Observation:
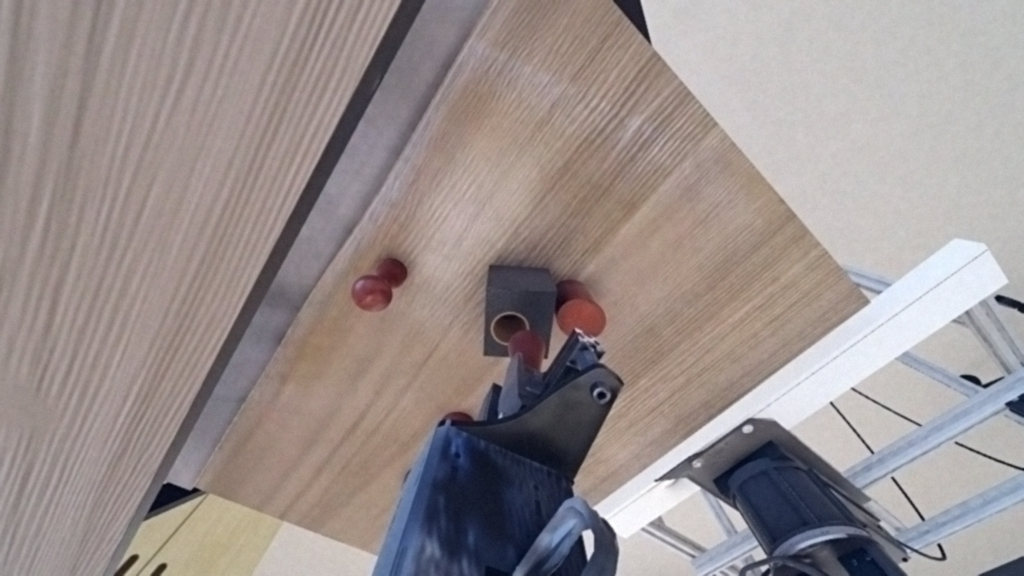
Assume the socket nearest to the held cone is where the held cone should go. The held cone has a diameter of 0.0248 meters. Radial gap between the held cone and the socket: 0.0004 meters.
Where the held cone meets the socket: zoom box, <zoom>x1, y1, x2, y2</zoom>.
<zoom>470, 280, 580, 390</zoom>
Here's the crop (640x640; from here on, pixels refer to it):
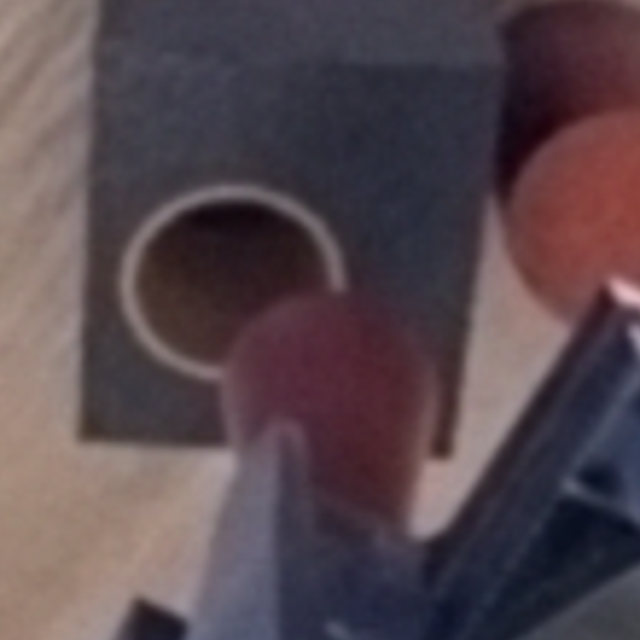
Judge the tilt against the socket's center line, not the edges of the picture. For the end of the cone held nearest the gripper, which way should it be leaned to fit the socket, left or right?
right
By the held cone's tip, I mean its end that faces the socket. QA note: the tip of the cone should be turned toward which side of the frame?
Left
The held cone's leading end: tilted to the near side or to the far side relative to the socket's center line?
far side
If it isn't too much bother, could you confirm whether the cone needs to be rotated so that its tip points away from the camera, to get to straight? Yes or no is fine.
No
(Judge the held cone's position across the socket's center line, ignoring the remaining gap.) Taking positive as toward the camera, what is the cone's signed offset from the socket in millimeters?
+2.1 mm
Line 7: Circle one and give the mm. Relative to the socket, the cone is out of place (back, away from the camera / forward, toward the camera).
Forward, toward the camera, 2.1 mm
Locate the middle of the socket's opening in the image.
(232, 285)
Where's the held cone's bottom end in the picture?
(329, 391)
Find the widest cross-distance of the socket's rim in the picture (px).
197
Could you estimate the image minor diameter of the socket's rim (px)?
170
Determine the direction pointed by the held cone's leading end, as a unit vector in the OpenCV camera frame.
[0.04, -0.23, 0.97]
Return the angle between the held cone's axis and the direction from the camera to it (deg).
24
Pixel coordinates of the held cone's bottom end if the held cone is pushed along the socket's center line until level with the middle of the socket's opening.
(315, 265)
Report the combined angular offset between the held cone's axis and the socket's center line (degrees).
10
